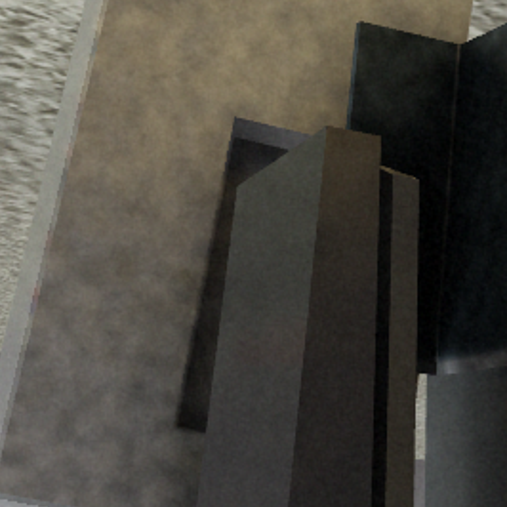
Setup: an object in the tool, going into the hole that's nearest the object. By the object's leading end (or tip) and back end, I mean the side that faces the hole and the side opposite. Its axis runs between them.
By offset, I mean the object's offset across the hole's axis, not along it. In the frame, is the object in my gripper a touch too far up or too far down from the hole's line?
up

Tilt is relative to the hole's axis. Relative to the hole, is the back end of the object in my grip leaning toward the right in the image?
Yes

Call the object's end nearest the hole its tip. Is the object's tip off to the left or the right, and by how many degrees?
The left, 9°

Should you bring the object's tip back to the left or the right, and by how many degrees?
The right, 9°

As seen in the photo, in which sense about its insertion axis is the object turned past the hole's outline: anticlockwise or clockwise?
anticlockwise

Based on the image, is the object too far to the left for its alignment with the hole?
No

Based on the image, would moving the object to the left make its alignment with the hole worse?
No
